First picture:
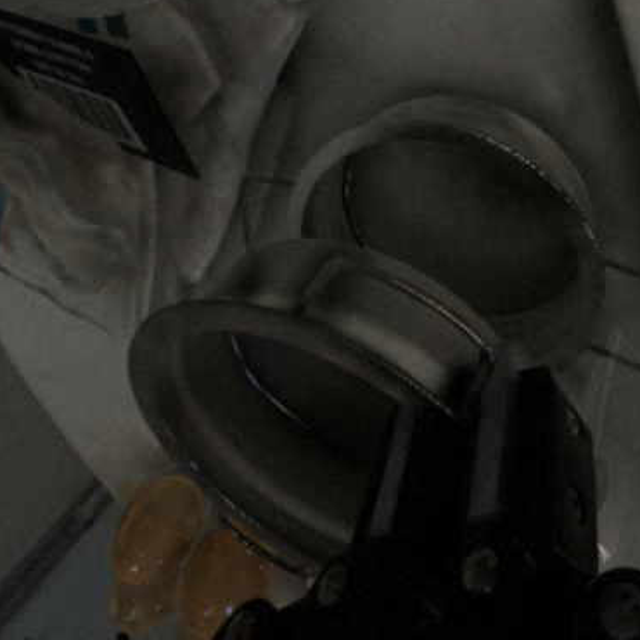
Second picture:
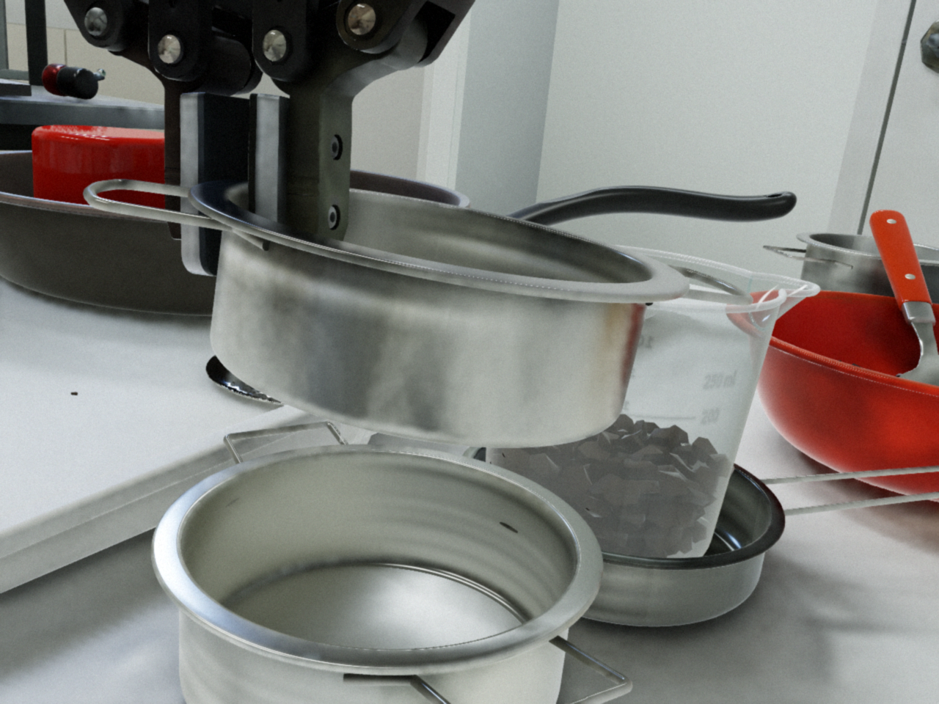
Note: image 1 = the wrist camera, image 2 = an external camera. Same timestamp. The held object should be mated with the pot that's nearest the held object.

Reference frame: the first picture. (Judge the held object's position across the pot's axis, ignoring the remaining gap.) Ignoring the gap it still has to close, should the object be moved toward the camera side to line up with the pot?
Yes

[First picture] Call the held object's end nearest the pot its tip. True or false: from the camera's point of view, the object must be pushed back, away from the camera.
False

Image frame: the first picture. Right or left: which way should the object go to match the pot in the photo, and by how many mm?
Right, 3.9 mm

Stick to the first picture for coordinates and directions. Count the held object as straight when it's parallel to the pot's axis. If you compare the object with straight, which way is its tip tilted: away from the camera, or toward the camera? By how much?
Toward the camera, 6 degrees

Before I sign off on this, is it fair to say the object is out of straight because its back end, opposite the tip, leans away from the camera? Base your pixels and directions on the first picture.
Yes
